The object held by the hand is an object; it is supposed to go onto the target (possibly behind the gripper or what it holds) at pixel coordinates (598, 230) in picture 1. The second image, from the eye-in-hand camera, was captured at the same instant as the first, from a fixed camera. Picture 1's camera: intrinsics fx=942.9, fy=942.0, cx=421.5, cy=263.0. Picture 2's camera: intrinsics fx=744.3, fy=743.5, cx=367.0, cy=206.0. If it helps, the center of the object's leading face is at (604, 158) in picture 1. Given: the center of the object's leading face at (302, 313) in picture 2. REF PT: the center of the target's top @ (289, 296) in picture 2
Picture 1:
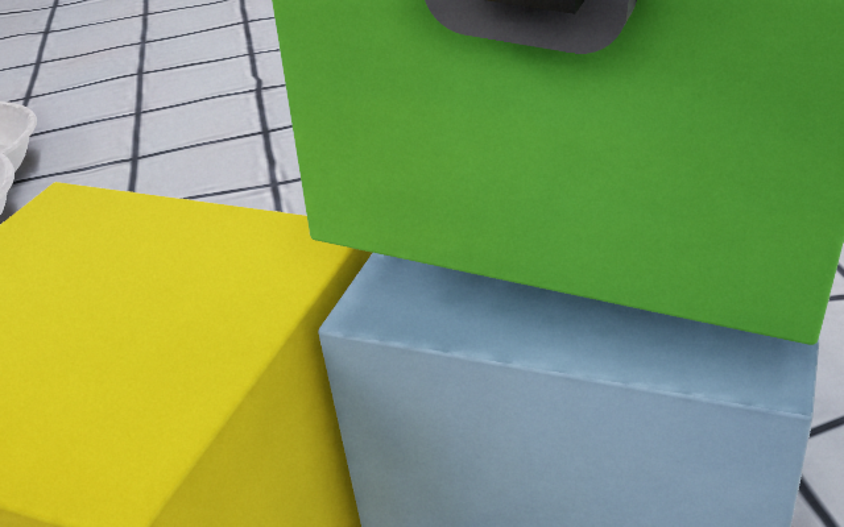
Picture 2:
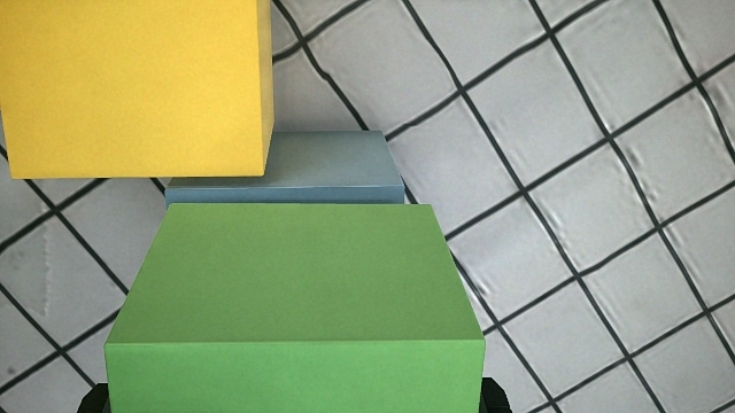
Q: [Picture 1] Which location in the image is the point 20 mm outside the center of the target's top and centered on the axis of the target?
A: (598, 121)
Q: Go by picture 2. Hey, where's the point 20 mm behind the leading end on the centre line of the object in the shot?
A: (301, 351)
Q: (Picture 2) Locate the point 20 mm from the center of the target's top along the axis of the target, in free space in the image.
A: (288, 328)
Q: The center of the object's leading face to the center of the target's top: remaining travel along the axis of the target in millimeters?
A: 11.4 mm
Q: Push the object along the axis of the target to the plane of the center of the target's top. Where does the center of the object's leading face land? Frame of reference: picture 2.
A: (302, 296)
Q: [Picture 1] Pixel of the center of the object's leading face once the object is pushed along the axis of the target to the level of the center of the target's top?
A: (603, 217)
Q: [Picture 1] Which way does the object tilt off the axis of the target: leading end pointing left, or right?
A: Left
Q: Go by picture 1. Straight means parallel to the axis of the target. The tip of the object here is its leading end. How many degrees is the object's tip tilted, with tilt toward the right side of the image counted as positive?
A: -3°
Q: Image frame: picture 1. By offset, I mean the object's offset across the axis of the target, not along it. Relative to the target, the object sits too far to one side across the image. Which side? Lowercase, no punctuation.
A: right
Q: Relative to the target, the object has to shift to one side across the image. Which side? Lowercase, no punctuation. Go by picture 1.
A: left
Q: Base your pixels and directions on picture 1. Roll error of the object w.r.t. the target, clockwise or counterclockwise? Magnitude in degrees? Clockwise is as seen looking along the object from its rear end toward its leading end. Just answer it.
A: 1° clockwise
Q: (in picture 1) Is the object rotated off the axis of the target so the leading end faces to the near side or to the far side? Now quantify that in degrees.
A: 1° to the far side
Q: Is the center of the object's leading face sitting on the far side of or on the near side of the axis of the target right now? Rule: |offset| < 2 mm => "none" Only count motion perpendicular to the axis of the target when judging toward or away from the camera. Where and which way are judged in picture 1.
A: Far side
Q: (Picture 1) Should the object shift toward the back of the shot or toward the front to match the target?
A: Toward the front
